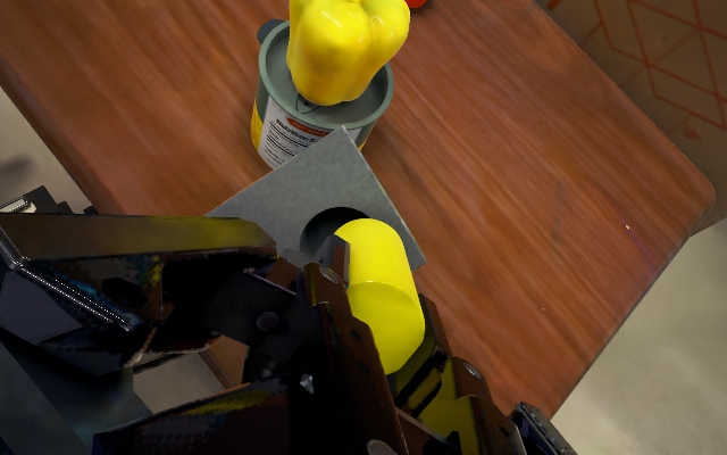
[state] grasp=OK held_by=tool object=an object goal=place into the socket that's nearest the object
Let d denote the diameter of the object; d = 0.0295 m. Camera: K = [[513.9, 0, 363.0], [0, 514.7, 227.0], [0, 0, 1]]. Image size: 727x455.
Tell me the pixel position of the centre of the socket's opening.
[341, 247]

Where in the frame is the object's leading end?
[365, 255]

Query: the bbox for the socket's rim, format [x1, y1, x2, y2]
[299, 206, 383, 287]

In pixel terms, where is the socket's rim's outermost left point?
[299, 248]

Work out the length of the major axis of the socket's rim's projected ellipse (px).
84 px

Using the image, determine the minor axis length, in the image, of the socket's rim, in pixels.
80 px

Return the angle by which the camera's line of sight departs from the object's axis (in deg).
21°

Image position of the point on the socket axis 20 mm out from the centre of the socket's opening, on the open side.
[340, 262]

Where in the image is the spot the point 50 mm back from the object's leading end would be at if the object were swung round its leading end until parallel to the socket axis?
[371, 303]

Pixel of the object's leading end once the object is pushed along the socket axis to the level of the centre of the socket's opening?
[365, 253]

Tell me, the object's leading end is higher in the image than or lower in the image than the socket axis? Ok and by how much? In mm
Lower, 2.3 mm

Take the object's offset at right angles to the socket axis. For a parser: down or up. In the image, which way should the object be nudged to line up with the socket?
up

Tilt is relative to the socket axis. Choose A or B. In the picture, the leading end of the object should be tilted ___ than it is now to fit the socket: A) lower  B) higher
A

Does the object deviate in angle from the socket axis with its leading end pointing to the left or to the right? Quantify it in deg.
0°
